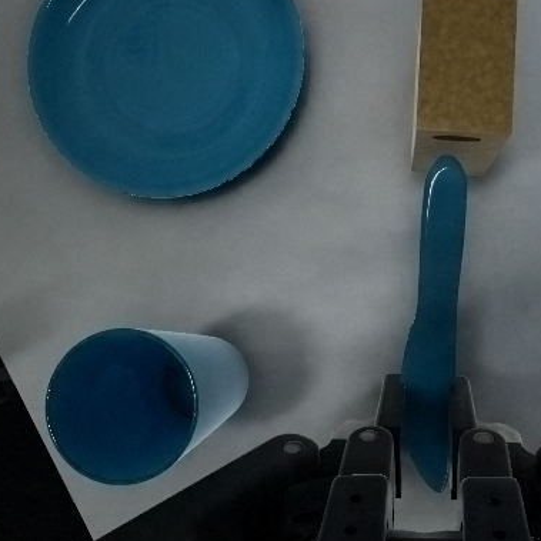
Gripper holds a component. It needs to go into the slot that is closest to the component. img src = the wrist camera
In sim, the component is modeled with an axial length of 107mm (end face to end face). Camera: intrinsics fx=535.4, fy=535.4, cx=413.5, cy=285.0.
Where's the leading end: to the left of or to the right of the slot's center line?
Left

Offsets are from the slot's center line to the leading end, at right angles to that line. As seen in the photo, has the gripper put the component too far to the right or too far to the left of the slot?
It has put it too far to the left.

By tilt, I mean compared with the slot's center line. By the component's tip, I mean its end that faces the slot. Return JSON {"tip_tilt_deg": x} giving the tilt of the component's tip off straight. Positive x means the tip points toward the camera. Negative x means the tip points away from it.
{"tip_tilt_deg": 12}

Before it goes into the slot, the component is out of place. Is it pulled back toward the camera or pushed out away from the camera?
Pushed out

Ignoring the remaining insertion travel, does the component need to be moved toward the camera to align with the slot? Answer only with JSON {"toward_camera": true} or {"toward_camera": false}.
{"toward_camera": true}
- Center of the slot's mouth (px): x=457, y=138
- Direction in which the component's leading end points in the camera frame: [0.05, -0.99, -0.16]
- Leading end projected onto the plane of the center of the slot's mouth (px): x=448, y=143
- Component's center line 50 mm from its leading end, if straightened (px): x=439, y=325
